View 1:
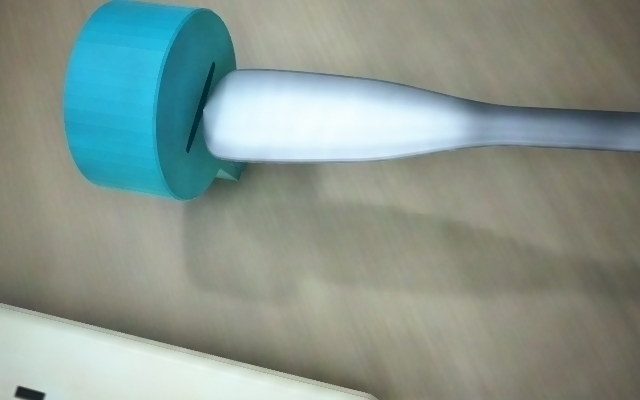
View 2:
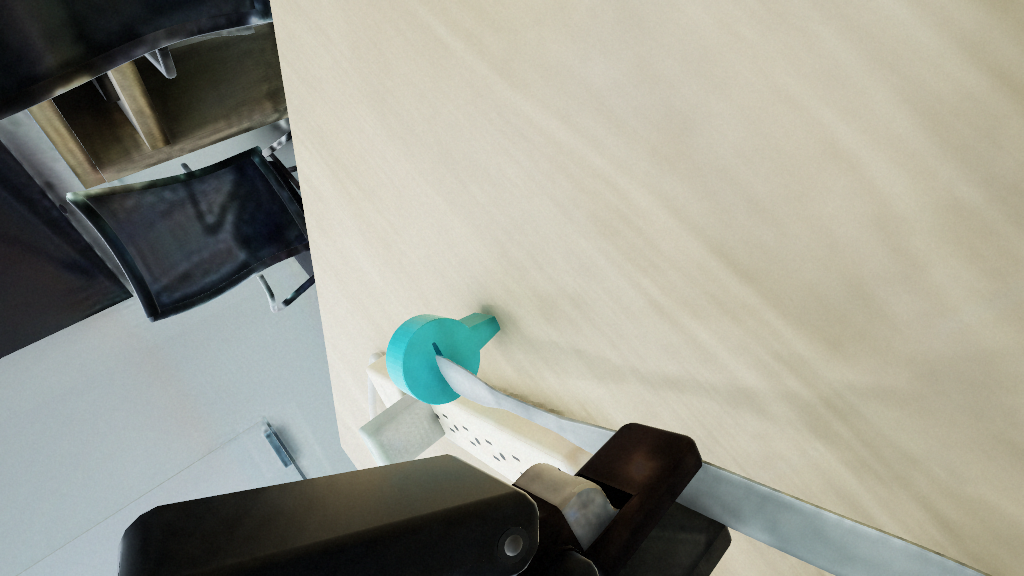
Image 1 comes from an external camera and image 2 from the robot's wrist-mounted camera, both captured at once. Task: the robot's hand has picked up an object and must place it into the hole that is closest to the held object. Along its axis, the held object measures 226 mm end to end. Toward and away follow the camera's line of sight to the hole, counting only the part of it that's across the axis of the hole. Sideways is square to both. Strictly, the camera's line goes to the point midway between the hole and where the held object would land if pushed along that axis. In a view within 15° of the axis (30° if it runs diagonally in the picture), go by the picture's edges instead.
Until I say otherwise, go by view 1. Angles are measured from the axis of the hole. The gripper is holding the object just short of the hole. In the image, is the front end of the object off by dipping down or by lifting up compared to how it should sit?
down
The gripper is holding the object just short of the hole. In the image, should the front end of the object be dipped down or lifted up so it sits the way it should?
up
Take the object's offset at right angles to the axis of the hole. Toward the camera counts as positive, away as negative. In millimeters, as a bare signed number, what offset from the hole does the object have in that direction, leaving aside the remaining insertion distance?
4.5
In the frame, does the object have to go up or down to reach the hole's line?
It has to go up in the frame.
